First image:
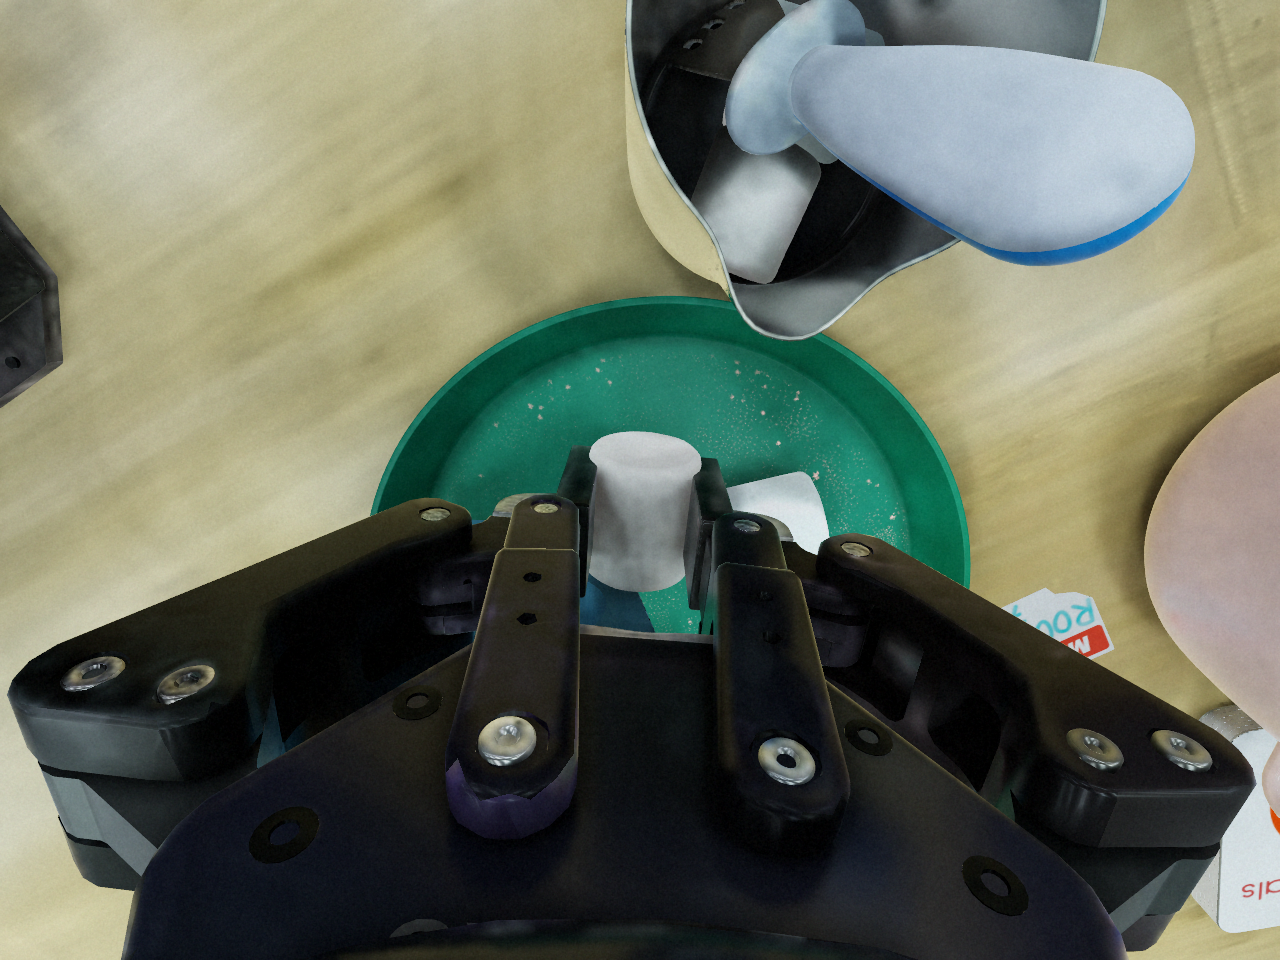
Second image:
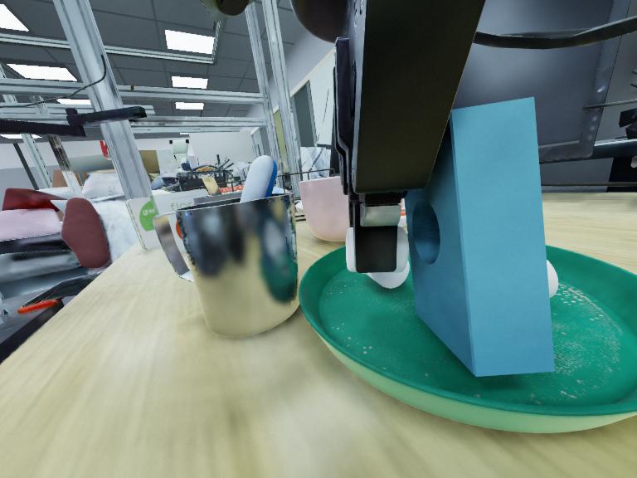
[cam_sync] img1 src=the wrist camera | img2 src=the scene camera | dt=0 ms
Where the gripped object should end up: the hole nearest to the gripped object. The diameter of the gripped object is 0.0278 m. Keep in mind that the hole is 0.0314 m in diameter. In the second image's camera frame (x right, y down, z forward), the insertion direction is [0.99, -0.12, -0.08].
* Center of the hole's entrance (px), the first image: (540, 601)
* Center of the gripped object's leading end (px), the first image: (635, 564)
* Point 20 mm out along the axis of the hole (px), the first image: (544, 523)
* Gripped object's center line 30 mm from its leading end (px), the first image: (645, 458)
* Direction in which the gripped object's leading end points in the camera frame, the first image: [-0.08, 0.90, 0.42]
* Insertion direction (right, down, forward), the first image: [-0.09, 0.95, 0.31]
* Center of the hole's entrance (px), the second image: (424, 232)
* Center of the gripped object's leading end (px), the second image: (401, 249)
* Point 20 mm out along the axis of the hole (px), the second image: (382, 237)
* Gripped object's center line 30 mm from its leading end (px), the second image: (351, 249)
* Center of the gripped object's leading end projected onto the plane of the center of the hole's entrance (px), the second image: (408, 248)
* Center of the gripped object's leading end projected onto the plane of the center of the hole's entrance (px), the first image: (633, 578)
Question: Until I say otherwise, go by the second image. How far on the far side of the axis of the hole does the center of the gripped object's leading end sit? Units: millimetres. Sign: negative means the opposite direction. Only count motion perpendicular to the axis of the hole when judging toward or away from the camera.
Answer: +25.9
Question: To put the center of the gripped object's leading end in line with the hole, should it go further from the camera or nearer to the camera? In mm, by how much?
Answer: Nearer, 25.9 mm
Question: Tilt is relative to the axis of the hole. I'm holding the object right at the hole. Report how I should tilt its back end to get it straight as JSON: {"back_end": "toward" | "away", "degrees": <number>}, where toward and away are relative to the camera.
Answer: {"back_end": "away", "degrees": 2.8}
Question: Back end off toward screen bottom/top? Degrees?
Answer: Toward screen top, 6.4°
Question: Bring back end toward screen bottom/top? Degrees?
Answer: Toward screen bottom, 6.4°
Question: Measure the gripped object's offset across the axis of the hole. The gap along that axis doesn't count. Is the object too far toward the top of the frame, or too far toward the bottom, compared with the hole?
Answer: Too far toward the bottom
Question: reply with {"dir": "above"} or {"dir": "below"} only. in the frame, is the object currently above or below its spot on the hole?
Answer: {"dir": "below"}
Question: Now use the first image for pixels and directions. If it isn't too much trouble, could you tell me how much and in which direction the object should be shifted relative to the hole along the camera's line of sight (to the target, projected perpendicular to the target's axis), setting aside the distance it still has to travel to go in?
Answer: 14.6 mm toward the camera
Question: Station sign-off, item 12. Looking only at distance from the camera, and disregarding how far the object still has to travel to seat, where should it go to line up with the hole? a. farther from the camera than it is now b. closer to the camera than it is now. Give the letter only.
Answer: b
